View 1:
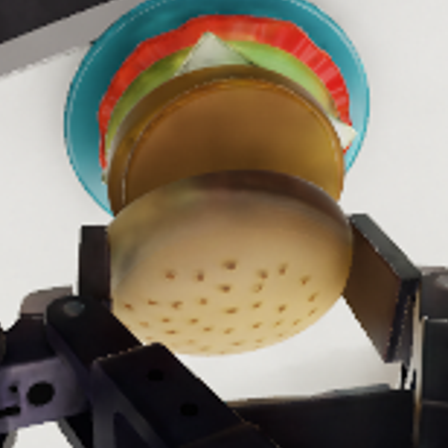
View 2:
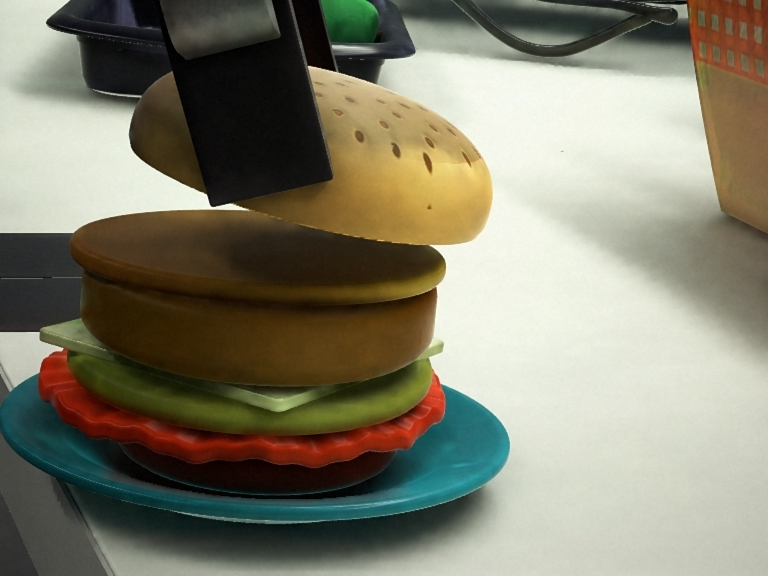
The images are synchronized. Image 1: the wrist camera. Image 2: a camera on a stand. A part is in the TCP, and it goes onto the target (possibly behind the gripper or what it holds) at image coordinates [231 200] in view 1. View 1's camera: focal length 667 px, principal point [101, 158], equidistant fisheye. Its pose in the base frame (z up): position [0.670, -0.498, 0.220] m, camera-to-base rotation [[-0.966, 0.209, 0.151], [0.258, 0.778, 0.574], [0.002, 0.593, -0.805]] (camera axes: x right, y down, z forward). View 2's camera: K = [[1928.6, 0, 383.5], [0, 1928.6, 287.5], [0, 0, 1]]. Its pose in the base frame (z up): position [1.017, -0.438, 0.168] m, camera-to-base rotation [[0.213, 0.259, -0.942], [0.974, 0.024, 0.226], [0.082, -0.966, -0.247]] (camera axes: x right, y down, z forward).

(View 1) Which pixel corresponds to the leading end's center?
[222, 253]

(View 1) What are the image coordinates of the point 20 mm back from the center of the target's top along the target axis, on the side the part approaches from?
[243, 252]

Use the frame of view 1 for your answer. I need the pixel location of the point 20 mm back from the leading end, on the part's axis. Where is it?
[232, 319]

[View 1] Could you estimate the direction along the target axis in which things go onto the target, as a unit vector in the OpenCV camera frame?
[0.00, -0.59, 0.81]

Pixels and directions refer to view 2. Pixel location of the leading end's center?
[306, 189]

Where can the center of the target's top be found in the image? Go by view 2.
[260, 243]

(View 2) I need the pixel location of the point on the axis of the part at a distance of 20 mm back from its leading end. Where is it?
[332, 86]

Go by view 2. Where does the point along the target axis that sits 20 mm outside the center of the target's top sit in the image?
[267, 139]

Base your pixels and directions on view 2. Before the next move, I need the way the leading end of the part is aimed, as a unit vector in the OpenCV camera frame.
[-0.26, 0.94, 0.23]

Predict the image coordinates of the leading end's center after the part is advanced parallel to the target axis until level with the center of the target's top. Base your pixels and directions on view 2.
[301, 251]

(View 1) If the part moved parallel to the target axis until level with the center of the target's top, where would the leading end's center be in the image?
[216, 223]

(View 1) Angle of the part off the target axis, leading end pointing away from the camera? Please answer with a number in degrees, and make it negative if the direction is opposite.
-10

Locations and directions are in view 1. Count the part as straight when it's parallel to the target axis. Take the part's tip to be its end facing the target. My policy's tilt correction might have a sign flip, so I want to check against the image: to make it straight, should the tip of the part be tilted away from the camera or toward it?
The tip should be tilted away from the camera.

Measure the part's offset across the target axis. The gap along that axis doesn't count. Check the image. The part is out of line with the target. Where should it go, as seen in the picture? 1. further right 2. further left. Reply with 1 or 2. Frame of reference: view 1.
1

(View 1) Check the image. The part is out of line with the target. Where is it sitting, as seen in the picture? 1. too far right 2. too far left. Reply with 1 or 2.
2

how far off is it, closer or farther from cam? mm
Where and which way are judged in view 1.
farther, 7.0 mm

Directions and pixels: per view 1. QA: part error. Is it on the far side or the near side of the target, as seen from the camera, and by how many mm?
Far side, 7.0 mm
